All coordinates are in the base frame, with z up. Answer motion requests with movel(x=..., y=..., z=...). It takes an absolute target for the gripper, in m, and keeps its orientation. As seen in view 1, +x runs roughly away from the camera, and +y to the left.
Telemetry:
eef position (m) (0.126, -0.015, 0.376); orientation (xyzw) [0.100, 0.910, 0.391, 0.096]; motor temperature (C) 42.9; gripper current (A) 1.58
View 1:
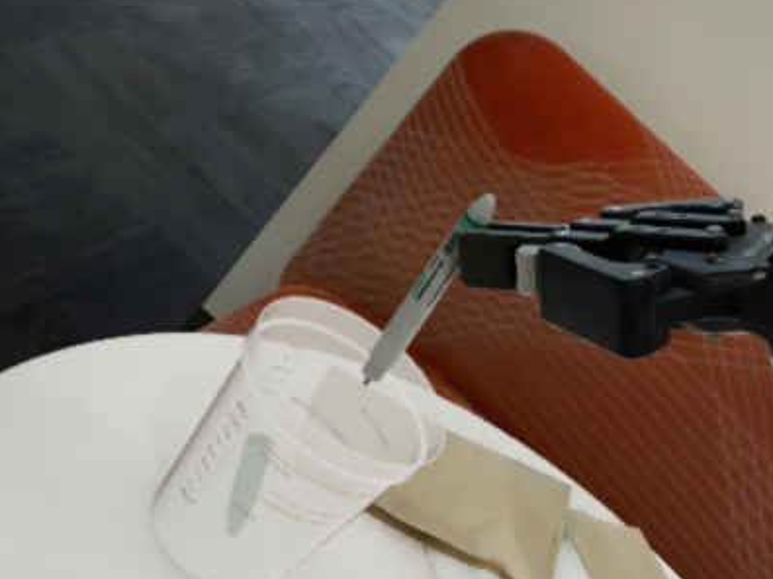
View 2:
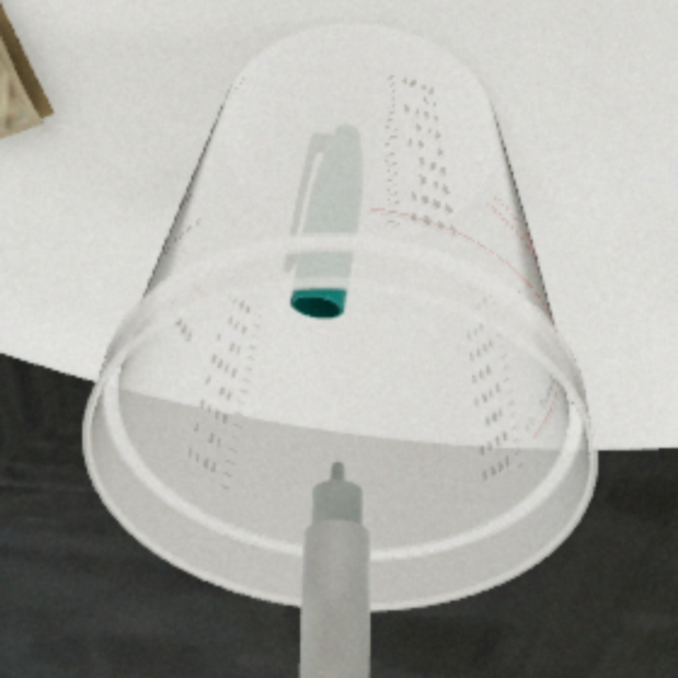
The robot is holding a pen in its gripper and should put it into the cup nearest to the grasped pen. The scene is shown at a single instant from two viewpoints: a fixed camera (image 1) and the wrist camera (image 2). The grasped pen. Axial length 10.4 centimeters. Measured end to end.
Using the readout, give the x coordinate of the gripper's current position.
0.126 m
